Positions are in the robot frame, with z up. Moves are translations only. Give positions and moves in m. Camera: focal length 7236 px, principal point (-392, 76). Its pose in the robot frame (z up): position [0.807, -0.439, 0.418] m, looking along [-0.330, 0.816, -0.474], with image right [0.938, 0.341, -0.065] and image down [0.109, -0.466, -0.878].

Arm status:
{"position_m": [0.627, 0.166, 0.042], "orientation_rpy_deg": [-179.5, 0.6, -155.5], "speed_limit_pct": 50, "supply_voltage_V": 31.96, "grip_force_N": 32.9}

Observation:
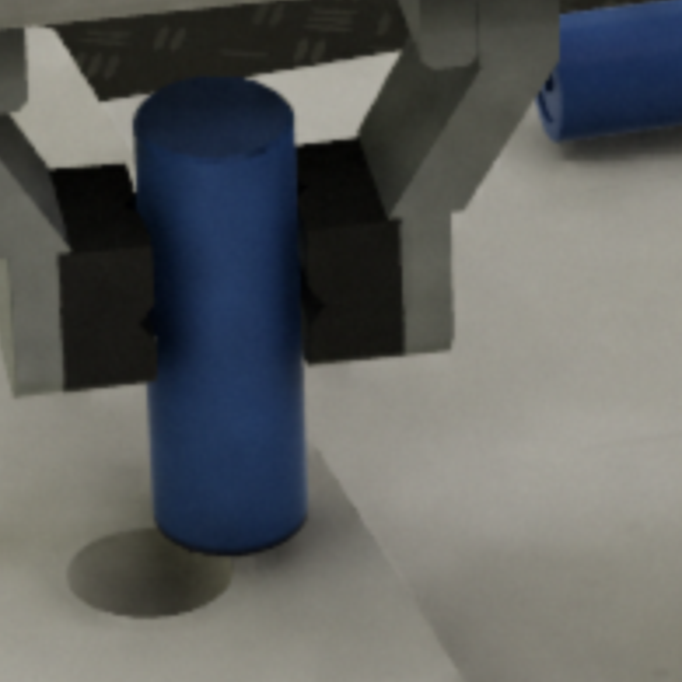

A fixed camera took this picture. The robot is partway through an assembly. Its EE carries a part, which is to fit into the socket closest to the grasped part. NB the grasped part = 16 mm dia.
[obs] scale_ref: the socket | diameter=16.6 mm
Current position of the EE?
[0.627, 0.166, 0.042]
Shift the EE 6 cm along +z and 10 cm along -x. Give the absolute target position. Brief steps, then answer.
Now at [0.627, 0.166, 0.042]
Move by [-0.100, 0.000, 0.060]
x: 0.627 - 0.100 = 0.527
y: 0.166 + 0.000 = 0.166
z: 0.042 + 0.060 = 0.102
Answer: [0.527, 0.166, 0.102]
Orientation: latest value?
[-179.5, 0.6, -155.5]
